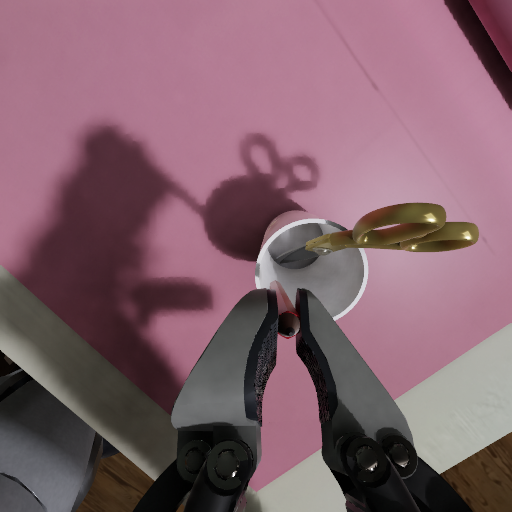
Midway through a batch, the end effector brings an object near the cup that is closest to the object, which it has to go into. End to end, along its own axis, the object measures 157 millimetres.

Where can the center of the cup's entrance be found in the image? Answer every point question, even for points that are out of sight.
[311, 274]
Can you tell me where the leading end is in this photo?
[275, 286]
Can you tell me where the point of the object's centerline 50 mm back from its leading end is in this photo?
[277, 293]
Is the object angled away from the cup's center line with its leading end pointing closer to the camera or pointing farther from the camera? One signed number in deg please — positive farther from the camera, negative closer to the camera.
16
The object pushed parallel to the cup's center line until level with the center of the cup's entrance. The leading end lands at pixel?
[274, 281]
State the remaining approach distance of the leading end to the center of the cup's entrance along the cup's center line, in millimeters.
8.8 mm
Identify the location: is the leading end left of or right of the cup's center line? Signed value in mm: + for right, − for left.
-27.5
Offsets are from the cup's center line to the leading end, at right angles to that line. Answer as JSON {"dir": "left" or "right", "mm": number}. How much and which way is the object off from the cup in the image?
{"dir": "left", "mm": 27.5}
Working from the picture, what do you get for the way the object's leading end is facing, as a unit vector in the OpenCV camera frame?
[0.03, 0.01, 1.00]
